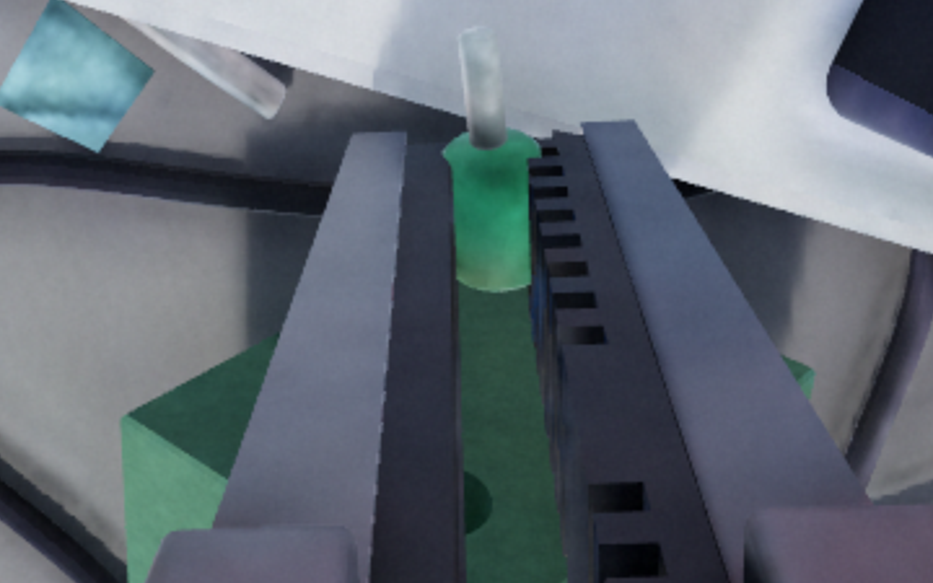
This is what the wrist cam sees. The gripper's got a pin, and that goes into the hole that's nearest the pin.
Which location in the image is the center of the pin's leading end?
[502, 269]

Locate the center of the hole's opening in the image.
[432, 499]

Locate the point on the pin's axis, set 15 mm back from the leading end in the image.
[479, 56]

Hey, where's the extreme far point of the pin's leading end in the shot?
[503, 244]

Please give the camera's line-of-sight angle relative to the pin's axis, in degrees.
61°

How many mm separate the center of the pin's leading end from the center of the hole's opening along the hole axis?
19 mm

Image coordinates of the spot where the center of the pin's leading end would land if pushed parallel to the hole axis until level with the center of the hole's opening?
[479, 501]

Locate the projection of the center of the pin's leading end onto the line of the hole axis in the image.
[450, 267]

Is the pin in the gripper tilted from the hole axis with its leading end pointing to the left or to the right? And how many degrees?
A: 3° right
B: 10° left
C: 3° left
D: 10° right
D

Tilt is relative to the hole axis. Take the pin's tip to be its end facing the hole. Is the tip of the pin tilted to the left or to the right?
The tip is tilted to the right.
